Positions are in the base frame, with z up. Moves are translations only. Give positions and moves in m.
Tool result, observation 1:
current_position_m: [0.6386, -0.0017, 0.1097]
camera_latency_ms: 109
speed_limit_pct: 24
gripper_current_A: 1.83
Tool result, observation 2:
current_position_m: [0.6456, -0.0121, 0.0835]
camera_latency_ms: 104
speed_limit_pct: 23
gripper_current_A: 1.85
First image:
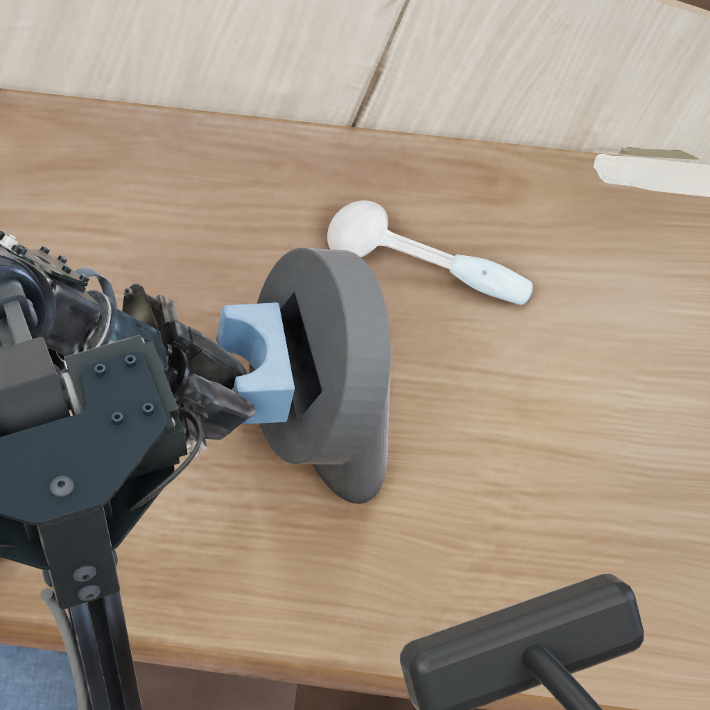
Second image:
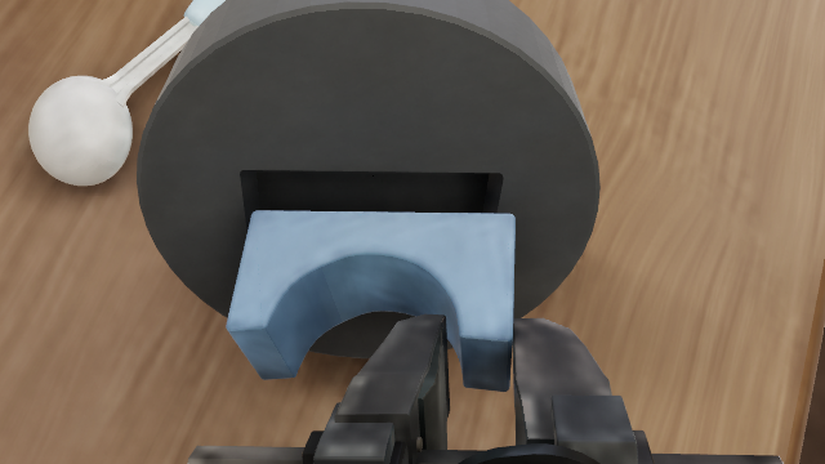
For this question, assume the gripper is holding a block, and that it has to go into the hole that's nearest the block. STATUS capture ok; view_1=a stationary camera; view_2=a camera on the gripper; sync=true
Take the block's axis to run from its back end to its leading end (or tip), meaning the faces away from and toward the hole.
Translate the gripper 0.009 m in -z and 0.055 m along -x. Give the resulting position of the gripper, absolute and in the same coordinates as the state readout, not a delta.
[0.5906, -0.0121, 0.0745]
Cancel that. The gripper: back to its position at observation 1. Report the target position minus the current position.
[-0.0070, 0.0104, 0.0262]
